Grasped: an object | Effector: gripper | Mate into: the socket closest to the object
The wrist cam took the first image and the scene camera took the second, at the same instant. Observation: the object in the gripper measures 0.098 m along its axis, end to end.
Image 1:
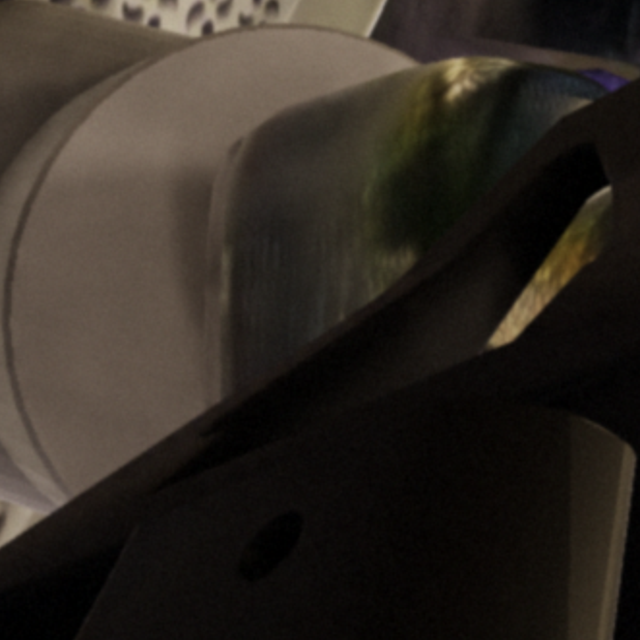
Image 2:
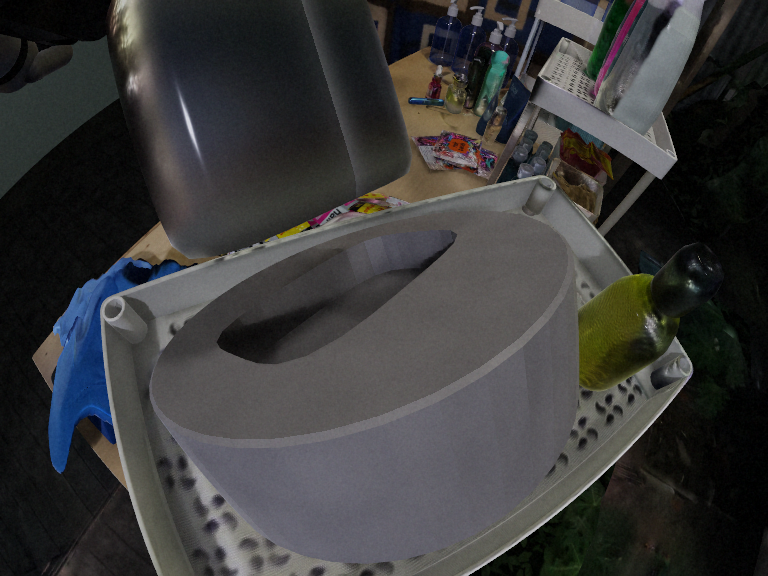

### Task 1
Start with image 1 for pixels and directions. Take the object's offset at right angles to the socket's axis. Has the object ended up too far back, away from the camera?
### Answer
No

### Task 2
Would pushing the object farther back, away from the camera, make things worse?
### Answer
No
